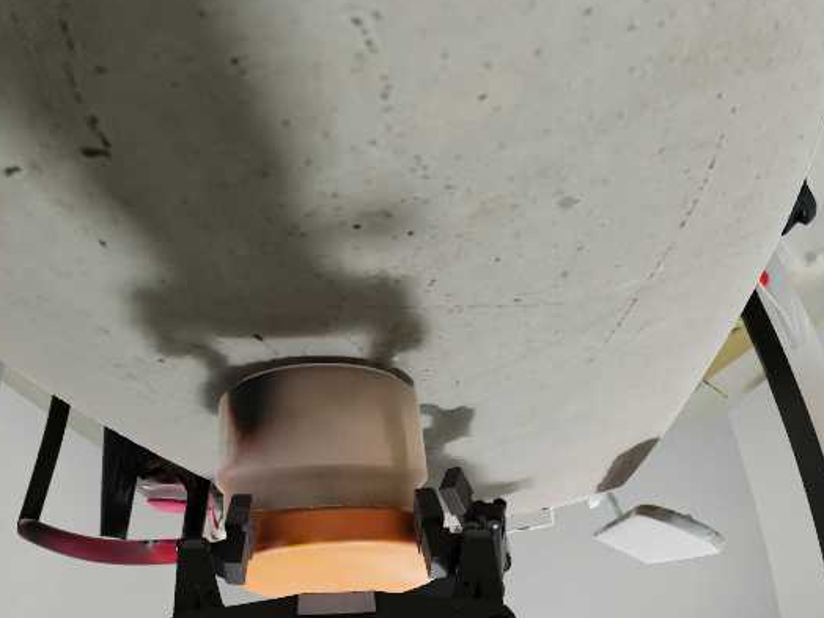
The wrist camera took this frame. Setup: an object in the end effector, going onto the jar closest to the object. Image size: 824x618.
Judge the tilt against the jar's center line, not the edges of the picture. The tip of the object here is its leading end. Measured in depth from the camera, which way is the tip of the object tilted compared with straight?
Away from the camera
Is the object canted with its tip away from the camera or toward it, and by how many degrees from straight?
Tip away from the camera, 13°
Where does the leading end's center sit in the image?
[337, 548]
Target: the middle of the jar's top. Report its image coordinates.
[322, 522]
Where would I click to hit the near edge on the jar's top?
[320, 505]
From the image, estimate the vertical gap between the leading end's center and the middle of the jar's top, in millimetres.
12.0 mm
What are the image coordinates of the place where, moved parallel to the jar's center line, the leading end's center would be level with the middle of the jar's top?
[336, 522]
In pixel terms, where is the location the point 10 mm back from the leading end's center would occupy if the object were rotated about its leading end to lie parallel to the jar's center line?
[338, 571]
